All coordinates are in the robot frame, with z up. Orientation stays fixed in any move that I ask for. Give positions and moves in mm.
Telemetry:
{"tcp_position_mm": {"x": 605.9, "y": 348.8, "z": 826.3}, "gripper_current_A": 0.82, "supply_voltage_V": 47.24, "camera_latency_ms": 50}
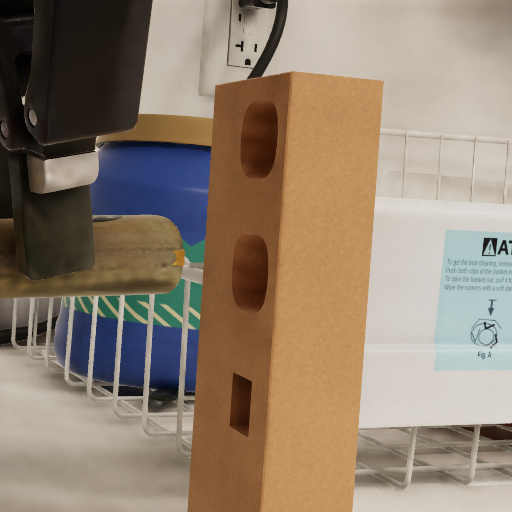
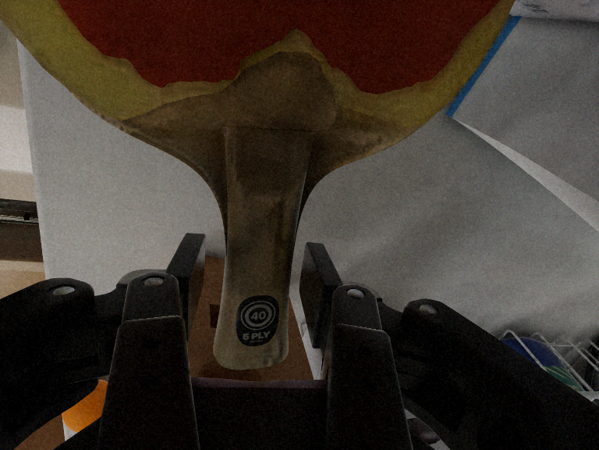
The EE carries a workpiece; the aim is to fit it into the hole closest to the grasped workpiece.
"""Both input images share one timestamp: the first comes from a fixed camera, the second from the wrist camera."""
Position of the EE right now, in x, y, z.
{"x": 605.9, "y": 348.8, "z": 826.3}

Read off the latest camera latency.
50 ms
